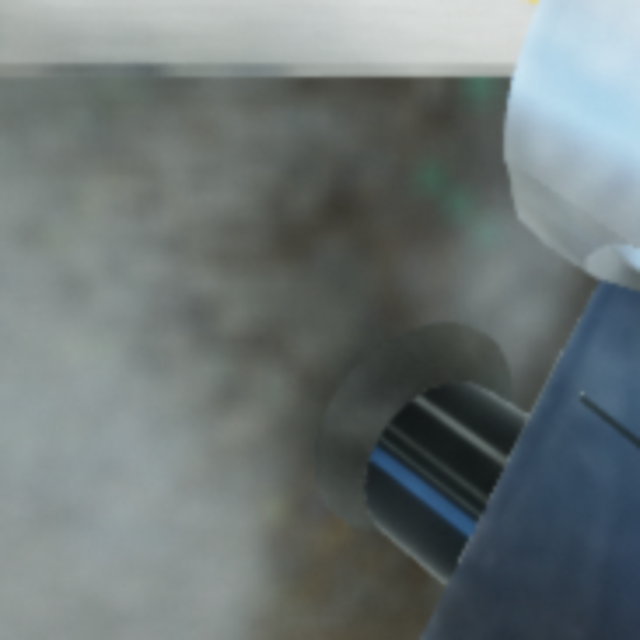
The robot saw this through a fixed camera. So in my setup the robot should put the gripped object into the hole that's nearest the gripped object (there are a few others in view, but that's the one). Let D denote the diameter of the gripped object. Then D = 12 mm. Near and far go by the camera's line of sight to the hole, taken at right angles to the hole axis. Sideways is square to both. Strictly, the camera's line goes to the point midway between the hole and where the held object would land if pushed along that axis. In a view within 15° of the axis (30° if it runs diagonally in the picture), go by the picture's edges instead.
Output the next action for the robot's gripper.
Tilt the gripped object's back end 6.2 deg down in the image, pivoting on its leading end. Then push it straight in.
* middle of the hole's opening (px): (414, 434)
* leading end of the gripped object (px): (431, 461)
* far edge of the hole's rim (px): (468, 487)
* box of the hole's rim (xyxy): [314, 323, 512, 530]
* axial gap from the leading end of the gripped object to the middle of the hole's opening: 3 mm
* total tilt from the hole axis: 6.4 deg
